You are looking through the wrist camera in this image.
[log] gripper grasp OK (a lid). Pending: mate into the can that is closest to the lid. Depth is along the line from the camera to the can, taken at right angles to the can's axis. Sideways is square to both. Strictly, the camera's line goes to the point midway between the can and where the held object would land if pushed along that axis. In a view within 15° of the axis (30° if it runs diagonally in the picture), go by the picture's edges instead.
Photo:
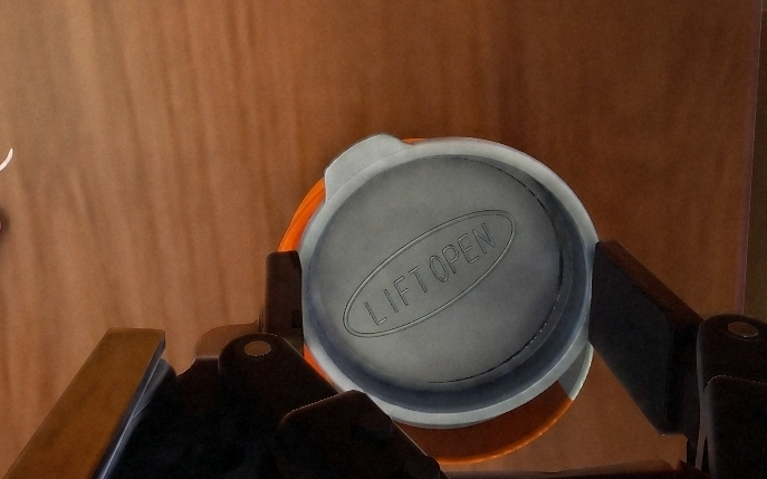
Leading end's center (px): (439, 271)
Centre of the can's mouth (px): (459, 346)
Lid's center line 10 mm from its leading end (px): (448, 291)
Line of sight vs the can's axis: 33°
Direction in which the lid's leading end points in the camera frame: [-0.02, -0.23, 0.97]
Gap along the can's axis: 2 mm
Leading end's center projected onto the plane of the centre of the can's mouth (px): (437, 267)

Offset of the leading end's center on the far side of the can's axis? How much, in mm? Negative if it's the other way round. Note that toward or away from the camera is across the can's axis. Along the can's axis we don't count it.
-21

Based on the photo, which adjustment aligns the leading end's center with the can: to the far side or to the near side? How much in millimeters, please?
21 mm to the far side

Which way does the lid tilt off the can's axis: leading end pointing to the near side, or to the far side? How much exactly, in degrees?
1° to the far side

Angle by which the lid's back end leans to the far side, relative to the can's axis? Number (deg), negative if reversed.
-1

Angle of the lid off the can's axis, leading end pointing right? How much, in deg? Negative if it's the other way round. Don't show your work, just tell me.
1
